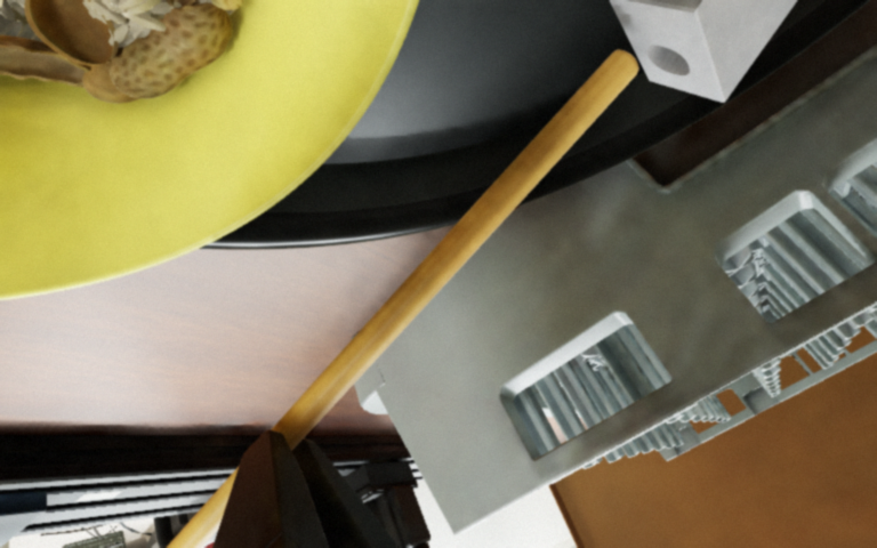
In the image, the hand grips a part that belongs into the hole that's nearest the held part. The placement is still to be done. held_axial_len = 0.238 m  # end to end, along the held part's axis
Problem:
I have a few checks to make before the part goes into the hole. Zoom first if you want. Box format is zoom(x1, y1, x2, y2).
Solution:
zoom(480, 0, 720, 240)
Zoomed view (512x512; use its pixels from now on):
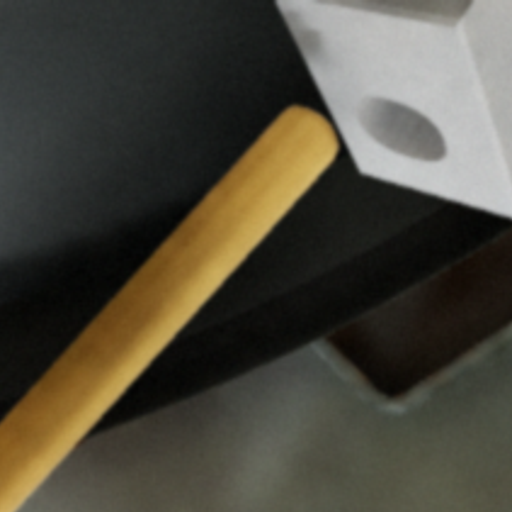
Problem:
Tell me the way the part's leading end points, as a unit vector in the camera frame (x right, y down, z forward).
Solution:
[0.67, -0.73, -0.12]
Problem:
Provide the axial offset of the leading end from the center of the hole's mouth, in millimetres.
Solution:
5.4 mm
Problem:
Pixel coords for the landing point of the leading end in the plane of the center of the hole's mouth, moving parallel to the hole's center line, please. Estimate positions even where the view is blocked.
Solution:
(348, 79)
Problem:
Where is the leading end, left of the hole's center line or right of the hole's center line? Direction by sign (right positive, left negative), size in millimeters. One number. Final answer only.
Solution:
-7.3
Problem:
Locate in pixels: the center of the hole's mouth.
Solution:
(399, 129)
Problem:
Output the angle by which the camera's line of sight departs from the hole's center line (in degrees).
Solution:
67 degrees
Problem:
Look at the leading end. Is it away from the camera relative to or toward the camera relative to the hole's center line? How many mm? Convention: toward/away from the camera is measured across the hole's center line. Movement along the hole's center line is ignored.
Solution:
Toward, 3.7 mm
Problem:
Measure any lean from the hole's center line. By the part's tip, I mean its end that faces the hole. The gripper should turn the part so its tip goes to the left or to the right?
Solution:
So the tip goes to the left.
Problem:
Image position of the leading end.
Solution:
(317, 125)
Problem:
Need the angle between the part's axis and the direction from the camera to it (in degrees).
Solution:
68 degrees
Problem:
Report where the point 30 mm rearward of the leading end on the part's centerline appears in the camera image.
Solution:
(118, 345)
